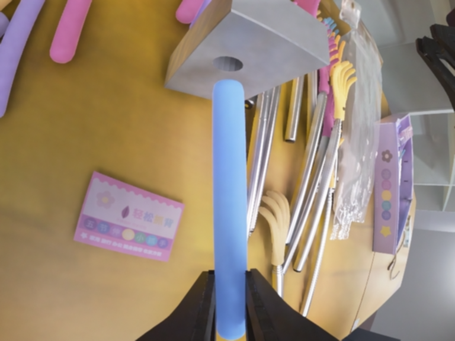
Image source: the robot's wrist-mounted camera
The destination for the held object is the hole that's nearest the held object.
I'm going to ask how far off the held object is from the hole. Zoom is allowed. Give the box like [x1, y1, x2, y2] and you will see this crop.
[150, 40, 320, 210]
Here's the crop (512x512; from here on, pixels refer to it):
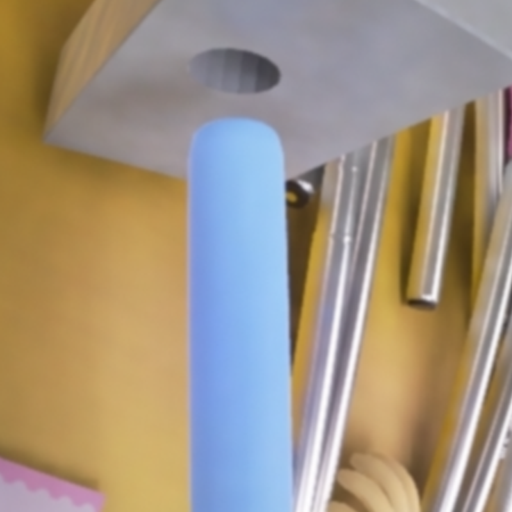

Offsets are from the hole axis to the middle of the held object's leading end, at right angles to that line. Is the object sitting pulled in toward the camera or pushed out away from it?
Pulled in toward the camera, 2.3 mm.

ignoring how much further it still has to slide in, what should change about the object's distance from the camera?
make it farther

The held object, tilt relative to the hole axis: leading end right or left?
left

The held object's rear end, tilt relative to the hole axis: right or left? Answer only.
right
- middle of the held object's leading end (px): (235, 133)
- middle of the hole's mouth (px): (234, 72)
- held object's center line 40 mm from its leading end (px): (239, 429)
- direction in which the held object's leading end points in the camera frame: [-0.01, -1.00, 0.07]
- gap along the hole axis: 11.1 mm
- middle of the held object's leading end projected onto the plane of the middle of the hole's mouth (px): (243, 65)
